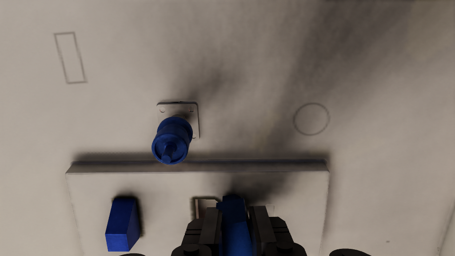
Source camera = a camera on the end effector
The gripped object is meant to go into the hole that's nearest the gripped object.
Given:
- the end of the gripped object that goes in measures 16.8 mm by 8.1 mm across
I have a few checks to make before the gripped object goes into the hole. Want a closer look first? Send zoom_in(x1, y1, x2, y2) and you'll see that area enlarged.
zoom_in(150, 106, 300, 256)
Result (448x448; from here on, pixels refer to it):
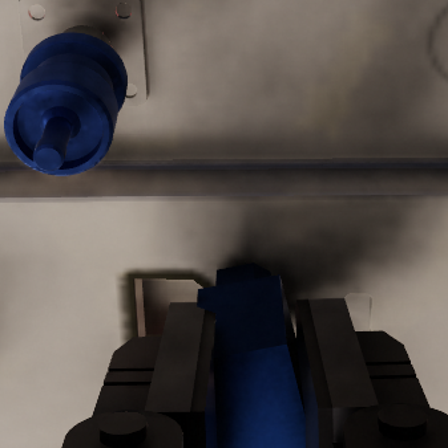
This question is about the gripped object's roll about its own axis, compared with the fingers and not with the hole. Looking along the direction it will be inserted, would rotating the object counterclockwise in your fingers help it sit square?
No
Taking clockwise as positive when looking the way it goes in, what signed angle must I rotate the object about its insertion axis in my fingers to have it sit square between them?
11°
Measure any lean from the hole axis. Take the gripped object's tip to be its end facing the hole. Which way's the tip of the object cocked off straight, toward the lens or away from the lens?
Away
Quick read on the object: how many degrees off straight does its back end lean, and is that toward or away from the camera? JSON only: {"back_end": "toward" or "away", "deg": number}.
{"back_end": "toward", "deg": 5}
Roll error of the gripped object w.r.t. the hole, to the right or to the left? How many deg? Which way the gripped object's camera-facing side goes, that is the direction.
12° left
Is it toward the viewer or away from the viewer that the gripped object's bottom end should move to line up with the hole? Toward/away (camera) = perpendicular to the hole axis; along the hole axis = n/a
Away
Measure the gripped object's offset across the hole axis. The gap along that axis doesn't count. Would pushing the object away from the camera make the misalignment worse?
No
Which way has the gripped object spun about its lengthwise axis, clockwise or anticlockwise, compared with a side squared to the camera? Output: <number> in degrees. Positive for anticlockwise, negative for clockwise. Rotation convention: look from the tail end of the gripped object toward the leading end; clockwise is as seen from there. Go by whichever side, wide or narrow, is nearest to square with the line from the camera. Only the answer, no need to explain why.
10
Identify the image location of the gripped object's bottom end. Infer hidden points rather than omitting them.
(253, 311)
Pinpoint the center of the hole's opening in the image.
(173, 331)
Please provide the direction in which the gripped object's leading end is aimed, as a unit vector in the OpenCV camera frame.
[0.00, -0.33, 0.94]
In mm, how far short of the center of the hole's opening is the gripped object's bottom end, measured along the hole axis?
1.5 mm
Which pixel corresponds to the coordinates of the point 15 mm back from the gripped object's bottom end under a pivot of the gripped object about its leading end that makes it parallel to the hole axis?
(254, 379)
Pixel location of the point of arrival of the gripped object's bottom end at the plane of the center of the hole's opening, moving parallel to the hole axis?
(253, 305)
